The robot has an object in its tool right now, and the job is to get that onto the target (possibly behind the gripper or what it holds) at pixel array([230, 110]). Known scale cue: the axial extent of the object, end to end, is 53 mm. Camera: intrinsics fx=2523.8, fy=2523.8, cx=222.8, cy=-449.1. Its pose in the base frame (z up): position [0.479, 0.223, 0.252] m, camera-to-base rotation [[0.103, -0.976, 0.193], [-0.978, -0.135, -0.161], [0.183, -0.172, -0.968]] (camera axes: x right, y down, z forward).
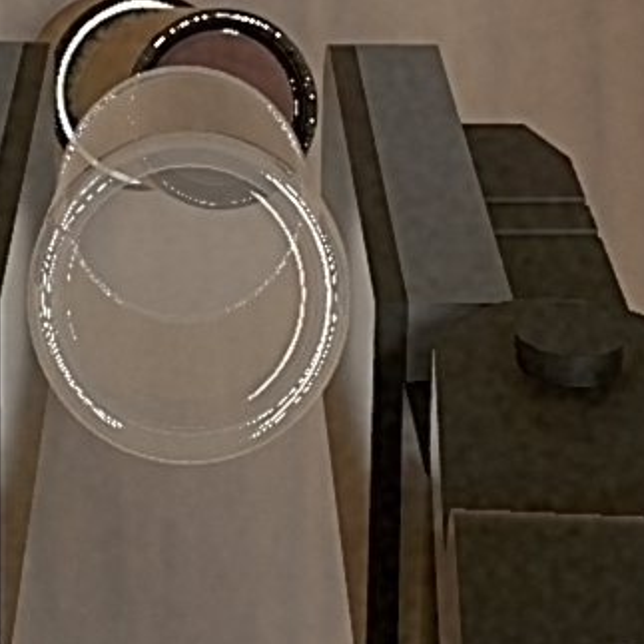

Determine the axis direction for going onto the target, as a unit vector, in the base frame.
[0.00, 0.00, -1.00]
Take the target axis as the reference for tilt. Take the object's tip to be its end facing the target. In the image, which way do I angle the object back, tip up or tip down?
Tip down
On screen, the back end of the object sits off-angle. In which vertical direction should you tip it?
Up
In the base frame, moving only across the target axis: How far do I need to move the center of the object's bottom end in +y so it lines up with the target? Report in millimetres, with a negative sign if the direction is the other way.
-3.3
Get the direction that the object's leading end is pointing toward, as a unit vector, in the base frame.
[0.05, -0.16, -0.99]
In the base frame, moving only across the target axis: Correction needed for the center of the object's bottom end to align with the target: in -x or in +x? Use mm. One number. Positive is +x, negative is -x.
6.0
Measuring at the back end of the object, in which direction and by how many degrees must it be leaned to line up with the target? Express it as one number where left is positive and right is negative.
-9°
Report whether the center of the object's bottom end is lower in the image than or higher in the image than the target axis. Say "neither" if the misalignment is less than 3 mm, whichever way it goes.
lower
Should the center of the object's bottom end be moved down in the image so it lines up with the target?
no
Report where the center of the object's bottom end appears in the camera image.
(183, 191)
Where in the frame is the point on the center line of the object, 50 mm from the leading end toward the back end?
(189, 290)
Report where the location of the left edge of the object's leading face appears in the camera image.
(59, 190)
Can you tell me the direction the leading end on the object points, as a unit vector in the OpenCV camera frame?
[-0.02, 0.14, 0.99]
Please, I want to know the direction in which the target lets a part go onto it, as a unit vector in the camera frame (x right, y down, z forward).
[-0.18, 0.17, 0.97]
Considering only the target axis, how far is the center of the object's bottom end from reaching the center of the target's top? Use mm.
Hard to tell from nearly end-on: about 0 to 11 mm. A side view would help.
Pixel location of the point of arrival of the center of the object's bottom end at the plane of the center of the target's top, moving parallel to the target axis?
(177, 188)
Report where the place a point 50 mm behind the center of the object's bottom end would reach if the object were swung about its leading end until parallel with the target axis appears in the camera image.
(338, 259)
